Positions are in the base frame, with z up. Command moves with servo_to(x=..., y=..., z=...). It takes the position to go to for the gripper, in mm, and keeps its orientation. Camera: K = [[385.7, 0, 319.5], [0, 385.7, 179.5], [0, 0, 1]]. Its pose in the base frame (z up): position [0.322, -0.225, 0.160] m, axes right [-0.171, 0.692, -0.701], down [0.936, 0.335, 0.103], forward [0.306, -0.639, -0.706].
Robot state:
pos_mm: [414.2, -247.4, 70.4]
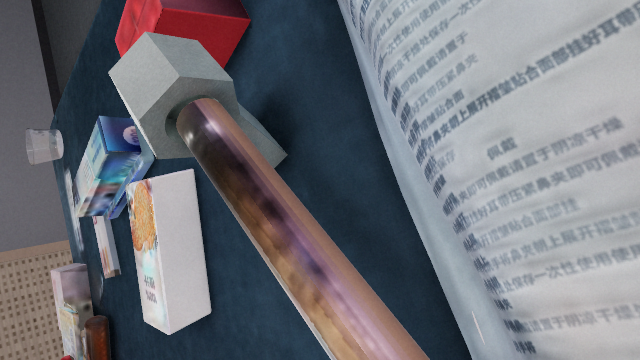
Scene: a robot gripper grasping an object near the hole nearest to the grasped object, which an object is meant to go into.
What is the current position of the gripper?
[414.2, -247.4, 70.4]
